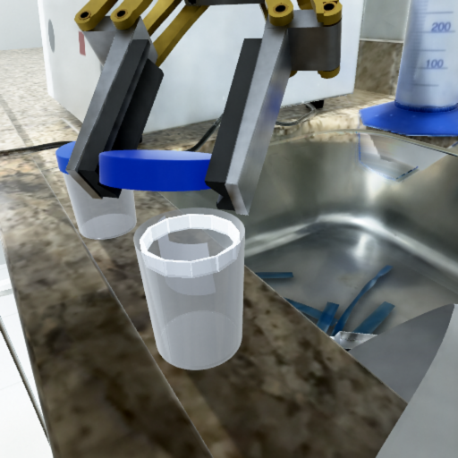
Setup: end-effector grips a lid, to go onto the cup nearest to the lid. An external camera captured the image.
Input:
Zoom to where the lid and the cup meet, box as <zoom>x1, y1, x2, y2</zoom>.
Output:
<zoom>90, 120, 310, 340</zoom>
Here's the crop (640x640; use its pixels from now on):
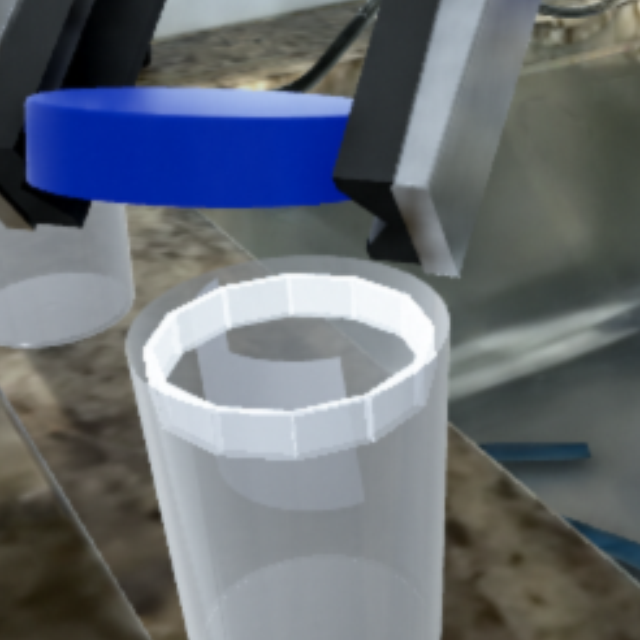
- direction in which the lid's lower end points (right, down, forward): [-0.04, 0.97, 0.24]
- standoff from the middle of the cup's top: 22.0 mm
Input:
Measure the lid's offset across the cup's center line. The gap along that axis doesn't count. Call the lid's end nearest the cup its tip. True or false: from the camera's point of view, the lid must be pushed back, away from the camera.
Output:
False
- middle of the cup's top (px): (289, 337)
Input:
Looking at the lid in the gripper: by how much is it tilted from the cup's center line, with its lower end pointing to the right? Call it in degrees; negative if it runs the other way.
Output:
-6.5
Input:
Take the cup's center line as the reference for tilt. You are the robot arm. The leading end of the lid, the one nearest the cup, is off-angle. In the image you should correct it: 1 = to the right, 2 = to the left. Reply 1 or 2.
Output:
1
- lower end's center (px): (209, 179)
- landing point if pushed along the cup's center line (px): (226, 326)
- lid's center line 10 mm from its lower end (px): (209, 102)
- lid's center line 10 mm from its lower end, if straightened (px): (200, 106)
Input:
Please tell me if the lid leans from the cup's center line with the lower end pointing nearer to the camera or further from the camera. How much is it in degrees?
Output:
nearer, 13.6°
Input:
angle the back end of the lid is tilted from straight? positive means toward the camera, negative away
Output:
-13.6°
